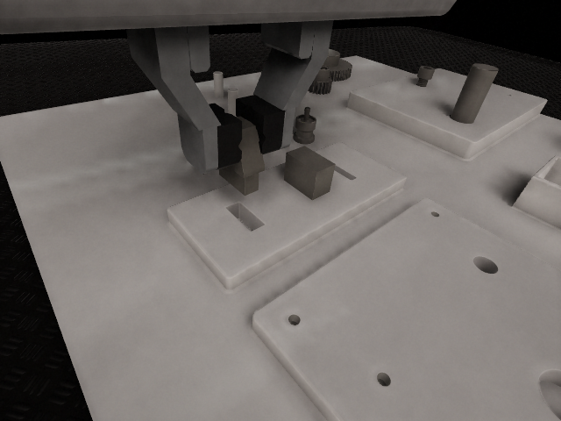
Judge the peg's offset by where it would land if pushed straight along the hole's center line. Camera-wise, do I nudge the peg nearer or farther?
nearer
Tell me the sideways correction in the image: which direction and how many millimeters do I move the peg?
Right, 2.6 mm
